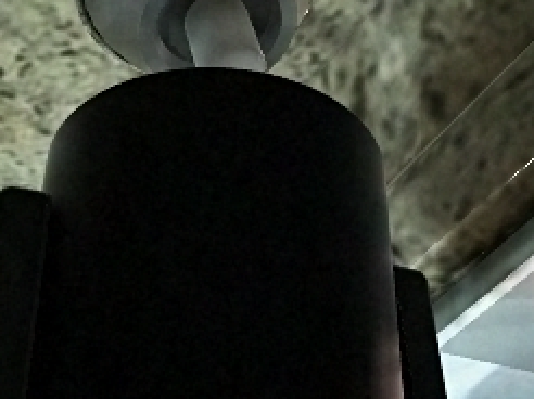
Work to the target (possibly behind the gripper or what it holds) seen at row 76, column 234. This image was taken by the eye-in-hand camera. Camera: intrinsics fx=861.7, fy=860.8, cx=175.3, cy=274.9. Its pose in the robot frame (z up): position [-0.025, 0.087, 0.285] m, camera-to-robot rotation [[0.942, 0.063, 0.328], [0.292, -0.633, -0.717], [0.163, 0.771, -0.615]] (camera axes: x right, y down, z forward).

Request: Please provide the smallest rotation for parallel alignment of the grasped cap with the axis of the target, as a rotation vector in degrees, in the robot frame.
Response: [-11, 10, 0]

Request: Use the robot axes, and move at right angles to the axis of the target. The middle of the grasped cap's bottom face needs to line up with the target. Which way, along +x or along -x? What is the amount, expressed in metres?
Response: 0.0089 m +x

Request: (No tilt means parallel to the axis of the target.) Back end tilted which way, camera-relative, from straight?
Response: Away from the camera.

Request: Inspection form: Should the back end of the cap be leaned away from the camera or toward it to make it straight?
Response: The back end should be leaned 4.4° toward the camera.

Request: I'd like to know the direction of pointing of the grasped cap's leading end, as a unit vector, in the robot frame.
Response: [0.17, 0.20, -0.97]

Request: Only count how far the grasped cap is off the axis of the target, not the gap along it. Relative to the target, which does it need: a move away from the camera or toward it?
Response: away

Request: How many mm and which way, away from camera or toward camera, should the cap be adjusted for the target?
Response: 3.6 mm away from the camera.

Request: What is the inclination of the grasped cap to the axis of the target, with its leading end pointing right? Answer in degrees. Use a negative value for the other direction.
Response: 14.4

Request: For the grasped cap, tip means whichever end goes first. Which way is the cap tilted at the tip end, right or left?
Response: Right
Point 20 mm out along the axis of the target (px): [259, 154]
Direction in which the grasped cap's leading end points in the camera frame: [0.06, -0.86, 0.51]
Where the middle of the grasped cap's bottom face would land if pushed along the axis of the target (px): [184, 75]
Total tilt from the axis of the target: 15.1°
